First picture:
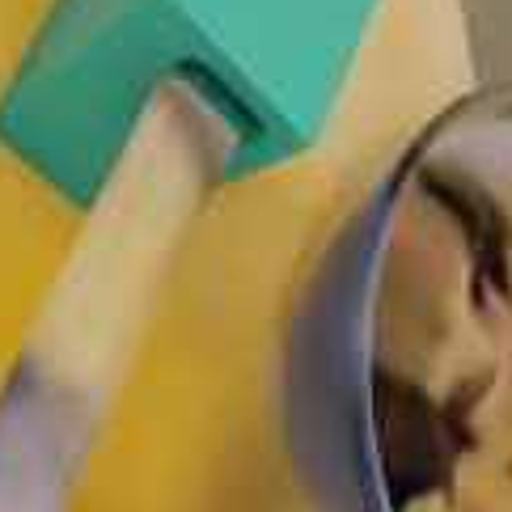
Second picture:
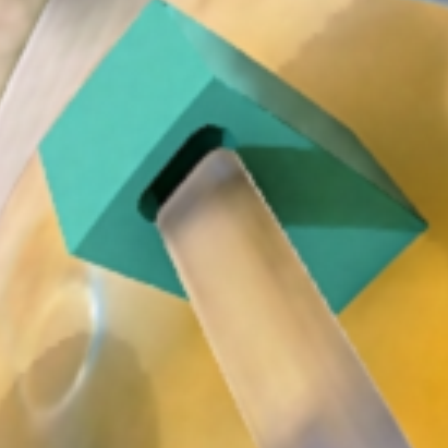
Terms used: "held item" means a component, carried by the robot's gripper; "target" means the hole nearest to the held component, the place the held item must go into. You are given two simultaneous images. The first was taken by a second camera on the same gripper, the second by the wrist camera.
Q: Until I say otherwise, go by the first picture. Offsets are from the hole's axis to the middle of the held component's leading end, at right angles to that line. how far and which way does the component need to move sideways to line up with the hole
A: 2 mm right
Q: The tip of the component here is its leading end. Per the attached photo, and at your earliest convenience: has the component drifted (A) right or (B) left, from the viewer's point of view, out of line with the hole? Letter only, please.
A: B
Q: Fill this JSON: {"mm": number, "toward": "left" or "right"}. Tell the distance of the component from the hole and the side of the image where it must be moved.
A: {"mm": 2, "toward": "right"}
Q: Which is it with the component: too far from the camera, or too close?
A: Too far from the camera, 2 mm.
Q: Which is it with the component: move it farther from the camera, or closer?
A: Move it closer to the camera, 2 mm.
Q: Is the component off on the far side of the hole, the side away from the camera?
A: Yes
